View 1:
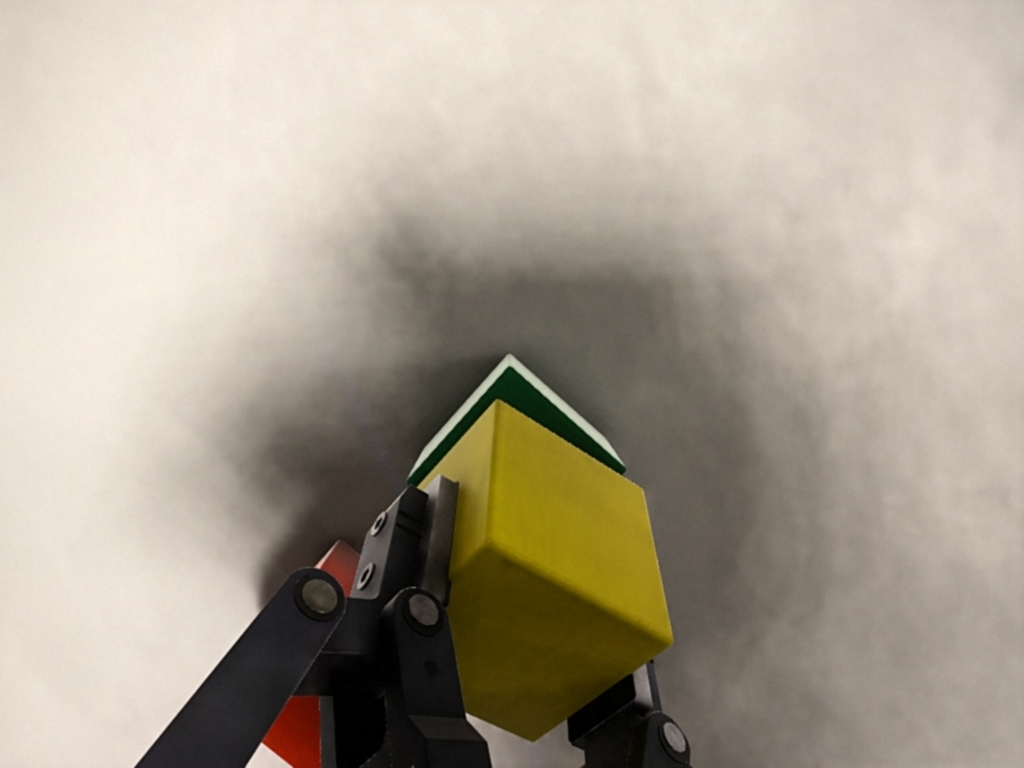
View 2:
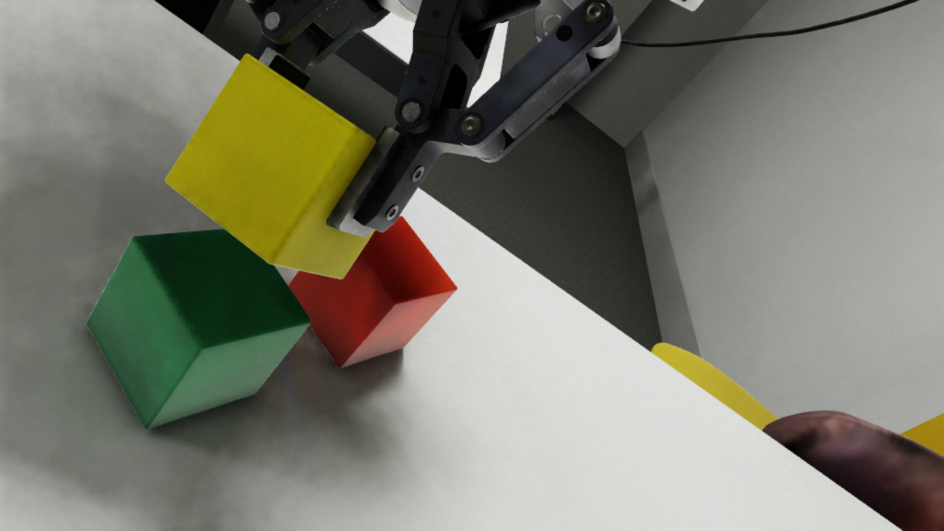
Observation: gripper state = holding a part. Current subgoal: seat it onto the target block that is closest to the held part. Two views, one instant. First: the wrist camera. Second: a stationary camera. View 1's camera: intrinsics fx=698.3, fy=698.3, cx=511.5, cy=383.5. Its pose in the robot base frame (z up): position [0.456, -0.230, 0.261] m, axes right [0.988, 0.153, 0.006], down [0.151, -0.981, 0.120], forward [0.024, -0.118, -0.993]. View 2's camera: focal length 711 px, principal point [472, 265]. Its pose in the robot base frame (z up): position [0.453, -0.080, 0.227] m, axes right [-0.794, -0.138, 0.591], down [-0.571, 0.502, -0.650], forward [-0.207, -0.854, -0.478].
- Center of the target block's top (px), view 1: [516, 476]
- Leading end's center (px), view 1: [516, 500]
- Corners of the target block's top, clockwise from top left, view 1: [509, 363], [629, 469], [522, 584], [403, 483]
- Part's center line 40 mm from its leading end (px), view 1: [514, 620]
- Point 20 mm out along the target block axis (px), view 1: [516, 494]
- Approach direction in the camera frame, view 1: [-0.01, -0.12, 0.99]
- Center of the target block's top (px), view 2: [227, 280]
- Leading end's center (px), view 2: [258, 234]
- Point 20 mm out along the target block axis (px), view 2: [252, 243]
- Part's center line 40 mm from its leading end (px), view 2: [322, 136]
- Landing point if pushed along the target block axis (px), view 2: [228, 280]
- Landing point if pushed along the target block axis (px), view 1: [515, 477]
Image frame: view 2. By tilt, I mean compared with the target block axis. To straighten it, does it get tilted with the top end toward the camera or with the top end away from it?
Top toward
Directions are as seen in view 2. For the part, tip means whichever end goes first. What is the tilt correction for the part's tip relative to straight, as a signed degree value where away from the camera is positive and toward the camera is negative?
+26°
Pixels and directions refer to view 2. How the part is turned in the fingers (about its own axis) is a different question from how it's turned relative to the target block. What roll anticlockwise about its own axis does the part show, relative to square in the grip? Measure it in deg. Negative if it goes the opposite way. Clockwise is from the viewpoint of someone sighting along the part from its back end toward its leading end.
0
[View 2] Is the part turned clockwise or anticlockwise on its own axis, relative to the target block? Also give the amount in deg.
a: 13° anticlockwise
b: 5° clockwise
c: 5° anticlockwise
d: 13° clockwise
c
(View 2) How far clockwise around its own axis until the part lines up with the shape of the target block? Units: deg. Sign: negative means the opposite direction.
5
